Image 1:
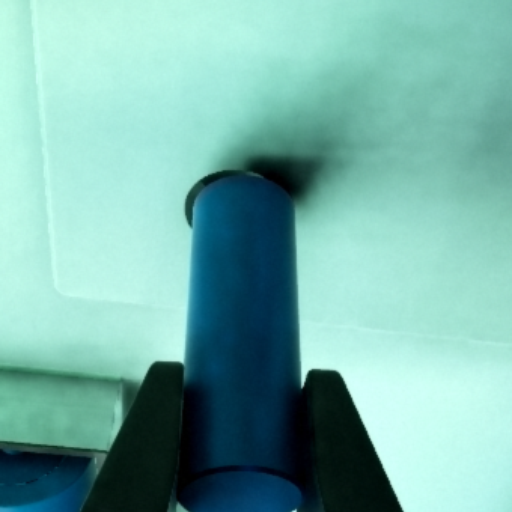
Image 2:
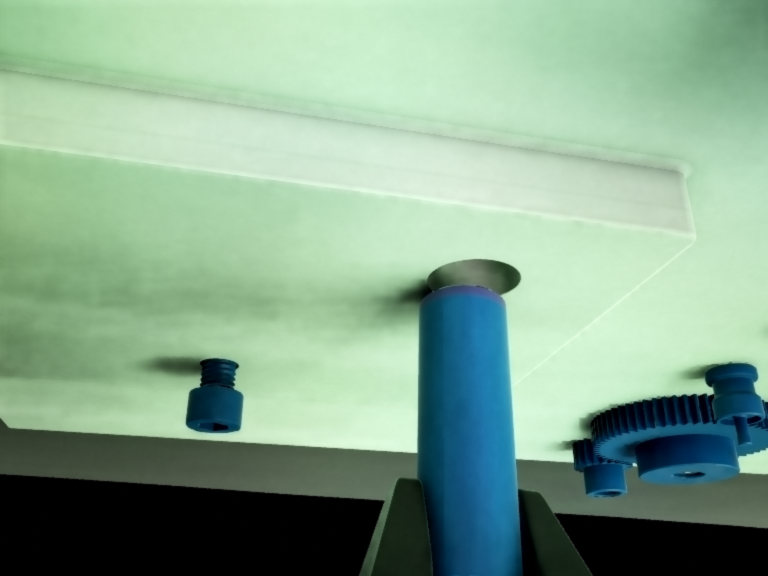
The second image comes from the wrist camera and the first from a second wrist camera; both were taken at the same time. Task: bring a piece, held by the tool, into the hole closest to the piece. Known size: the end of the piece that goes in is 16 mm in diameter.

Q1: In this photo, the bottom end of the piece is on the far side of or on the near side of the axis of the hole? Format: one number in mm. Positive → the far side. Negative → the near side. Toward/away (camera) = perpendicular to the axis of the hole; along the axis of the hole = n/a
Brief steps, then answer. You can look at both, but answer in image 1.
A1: Image 1: leading end at [244, 210], hole at [236, 212]
Image 2: leading end at [462, 306], hole at [473, 281]
Let g be the gap along the axis, d the offset away from image 1's camera, and s the offset to the right in image 1
s ≈ 1.2 mm
In image 1 it looks -0.5 mm out along the axis: 0.63 g + 0.78 d - 0.01 s = -0.5
In image 2 it looks 4.5 mm out along the axis: 0.9 g - 0.41 d - 0.14 s = 4.5
Solving: g = 3.6 mm, d = -3.5 mm
=> -3.5
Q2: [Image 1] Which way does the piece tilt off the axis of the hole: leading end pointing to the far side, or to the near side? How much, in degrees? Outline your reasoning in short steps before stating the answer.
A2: Leading end at [244, 210]
30 mm back along its center line: [242, 367]
If it were straight, that would be at [232, 351]
The difference has a component of 16.0 px to the far side
At about 4.87 px/mm, that's 16.0 / 4.87 = 3.3 mm
Its tail end leans asin(3.3 / 30) = 6° that way, so its leading end points to the near side
=> Near side, 6°
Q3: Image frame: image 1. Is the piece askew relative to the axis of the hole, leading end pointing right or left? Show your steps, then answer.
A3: Leading end at [244, 210]
30 mm back along its center line: [242, 367]
If it were straight, that would be at [232, 351]
The difference has a component of 11.2 px right
At about 7.43 px/mm, that's 11.2 / 7.43 = 1.5 mm
Its tail end leans asin(1.5 / 30) = 3° that way, so its leading end points left
=> Left
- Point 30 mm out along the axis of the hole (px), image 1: [224, 348]
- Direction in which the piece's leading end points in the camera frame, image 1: [-0.03, -0.79, 0.61]
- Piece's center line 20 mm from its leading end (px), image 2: [464, 407]
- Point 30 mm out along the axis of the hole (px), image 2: [481, 444]
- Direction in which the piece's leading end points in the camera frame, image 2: [0.04, -0.85, 0.53]
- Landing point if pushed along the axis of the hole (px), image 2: [461, 288]
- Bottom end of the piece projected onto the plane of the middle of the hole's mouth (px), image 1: [245, 196]
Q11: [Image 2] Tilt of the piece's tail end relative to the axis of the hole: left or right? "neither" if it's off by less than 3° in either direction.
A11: neither
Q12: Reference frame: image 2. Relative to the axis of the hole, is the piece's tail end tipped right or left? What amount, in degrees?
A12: Left, 1°
